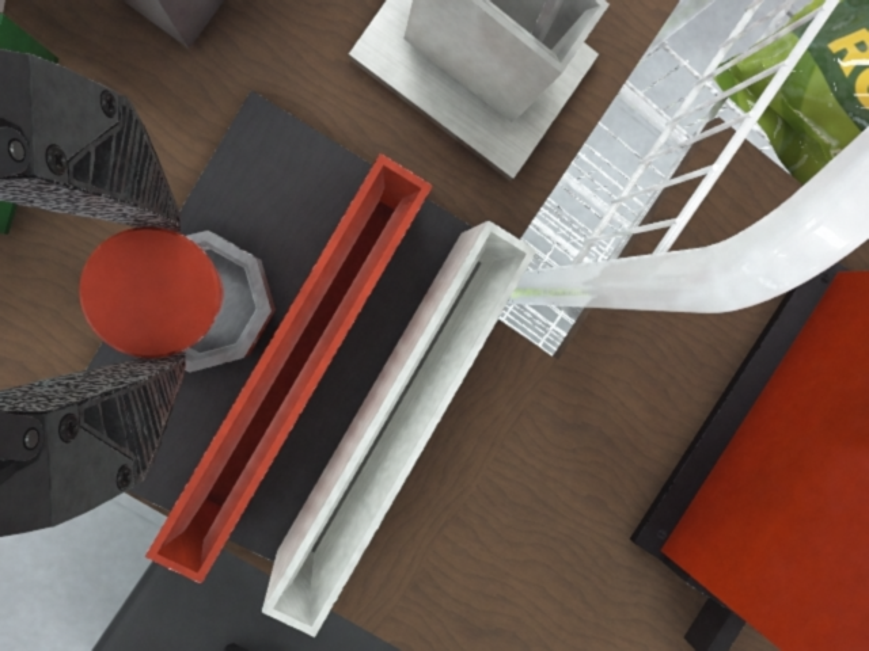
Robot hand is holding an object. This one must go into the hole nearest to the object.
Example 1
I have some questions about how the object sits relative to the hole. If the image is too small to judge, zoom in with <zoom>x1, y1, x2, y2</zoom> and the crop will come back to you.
<zoom>80, 140, 360, 420</zoom>
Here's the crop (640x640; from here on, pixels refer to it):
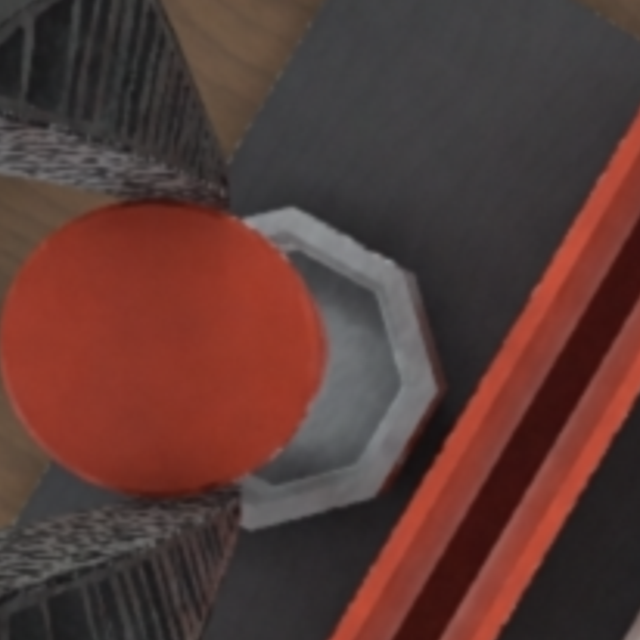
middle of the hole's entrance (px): (271, 368)
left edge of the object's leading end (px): (111, 347)
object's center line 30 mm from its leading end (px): (167, 348)
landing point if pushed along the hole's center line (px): (268, 346)
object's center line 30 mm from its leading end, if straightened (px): (161, 349)
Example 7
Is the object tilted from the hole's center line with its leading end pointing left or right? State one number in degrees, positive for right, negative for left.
-1
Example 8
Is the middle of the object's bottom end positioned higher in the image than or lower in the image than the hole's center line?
higher
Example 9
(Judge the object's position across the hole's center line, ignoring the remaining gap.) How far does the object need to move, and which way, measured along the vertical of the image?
3.9 mm toward the bottom
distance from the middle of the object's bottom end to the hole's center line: 3.9 mm
